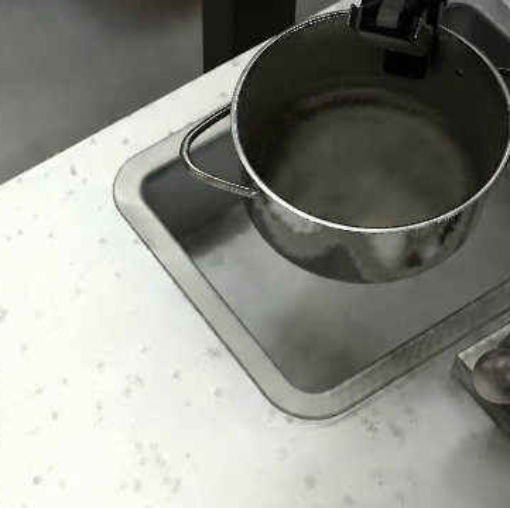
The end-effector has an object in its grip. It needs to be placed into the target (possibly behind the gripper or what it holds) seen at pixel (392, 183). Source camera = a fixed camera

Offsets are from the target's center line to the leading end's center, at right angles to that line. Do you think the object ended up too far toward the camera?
Yes
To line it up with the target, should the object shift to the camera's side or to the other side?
the other side
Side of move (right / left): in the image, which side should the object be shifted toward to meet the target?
Right
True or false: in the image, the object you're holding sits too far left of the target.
True
